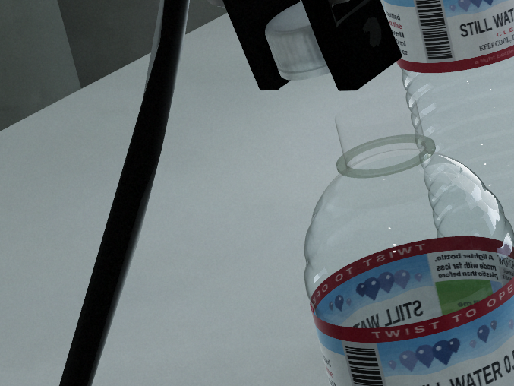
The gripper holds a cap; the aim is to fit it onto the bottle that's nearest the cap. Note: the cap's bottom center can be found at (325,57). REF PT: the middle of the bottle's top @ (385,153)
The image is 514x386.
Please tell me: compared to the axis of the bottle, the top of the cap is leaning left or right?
Left
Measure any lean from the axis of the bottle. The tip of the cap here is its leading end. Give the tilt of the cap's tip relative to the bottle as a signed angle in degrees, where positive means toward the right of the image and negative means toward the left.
+7.2°
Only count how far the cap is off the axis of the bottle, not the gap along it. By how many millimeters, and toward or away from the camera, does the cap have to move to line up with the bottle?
4.8 mm away from the camera.
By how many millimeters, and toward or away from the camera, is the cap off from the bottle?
4.8 mm toward the camera.
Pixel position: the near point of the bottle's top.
(389,170)
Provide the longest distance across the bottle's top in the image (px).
101 px
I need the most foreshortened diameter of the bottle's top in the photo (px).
34 px
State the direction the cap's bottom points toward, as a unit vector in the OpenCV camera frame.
[0.35, 0.87, 0.36]
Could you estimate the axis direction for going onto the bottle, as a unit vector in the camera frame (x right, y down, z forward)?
[0.23, 0.91, 0.34]
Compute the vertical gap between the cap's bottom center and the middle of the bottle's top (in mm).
34.3 mm
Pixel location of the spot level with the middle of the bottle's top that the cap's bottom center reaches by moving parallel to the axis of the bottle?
(351,166)
